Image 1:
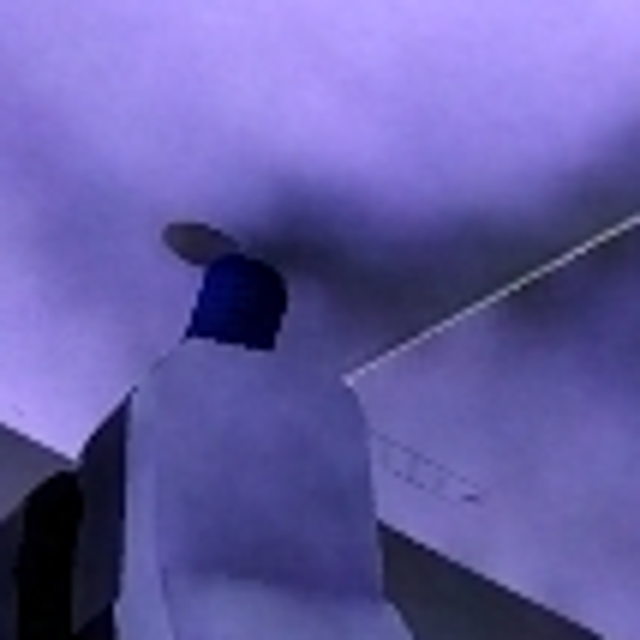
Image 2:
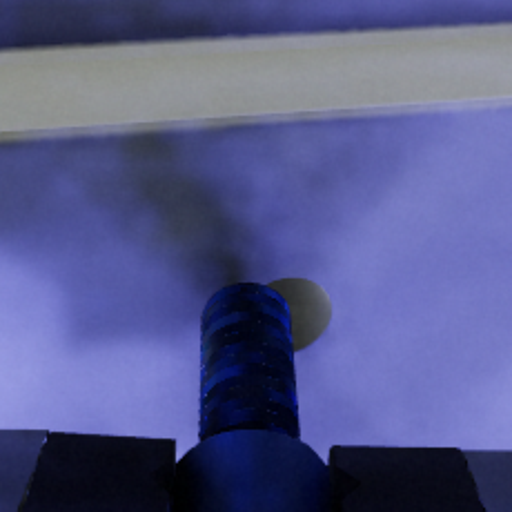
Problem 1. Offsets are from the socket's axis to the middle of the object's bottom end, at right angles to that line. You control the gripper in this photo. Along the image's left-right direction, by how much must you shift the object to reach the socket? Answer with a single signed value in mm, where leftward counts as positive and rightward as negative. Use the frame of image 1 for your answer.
+5.0 mm

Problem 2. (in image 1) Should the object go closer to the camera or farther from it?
Farther

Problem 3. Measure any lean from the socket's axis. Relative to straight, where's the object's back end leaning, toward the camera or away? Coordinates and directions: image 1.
It's leaning toward the camera.
